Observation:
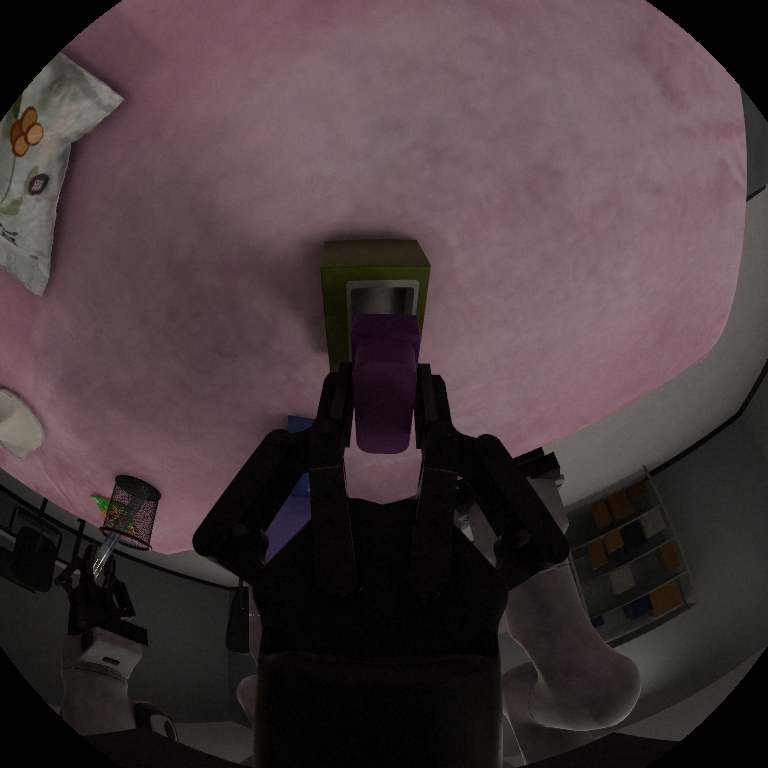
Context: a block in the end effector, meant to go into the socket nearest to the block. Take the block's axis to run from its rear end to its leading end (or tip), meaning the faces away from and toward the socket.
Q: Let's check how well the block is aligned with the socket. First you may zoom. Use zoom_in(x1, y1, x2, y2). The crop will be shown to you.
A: zoom_in(240, 230, 470, 460)
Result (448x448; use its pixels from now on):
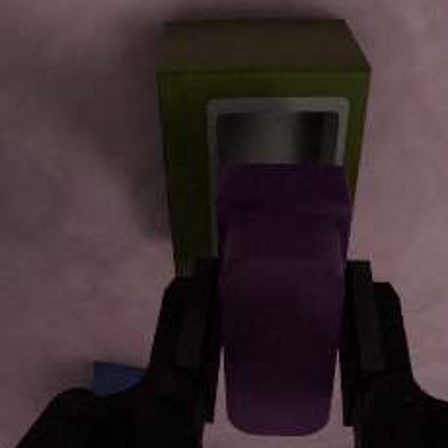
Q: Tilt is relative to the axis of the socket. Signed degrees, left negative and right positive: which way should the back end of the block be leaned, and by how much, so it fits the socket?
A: +6.1°
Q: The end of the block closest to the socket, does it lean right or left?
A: It leans right.
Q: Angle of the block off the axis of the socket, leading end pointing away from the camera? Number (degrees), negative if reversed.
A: 7.1
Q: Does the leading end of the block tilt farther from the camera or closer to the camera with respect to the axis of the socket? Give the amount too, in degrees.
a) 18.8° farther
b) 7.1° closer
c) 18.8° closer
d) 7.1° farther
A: d
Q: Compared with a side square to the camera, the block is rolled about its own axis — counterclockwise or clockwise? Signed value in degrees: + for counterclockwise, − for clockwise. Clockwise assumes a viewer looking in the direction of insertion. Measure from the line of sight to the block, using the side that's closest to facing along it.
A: -0.2
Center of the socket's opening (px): [275, 206]
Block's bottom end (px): [282, 264]
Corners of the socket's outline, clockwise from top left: [215, 113], [340, 111], [321, 281], [221, 286]
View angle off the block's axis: 36.2°
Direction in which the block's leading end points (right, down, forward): [0.02, -0.64, 0.77]
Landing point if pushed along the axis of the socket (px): [272, 206]
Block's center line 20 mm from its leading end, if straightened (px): [290, 317]
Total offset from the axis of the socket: 0.7 mm
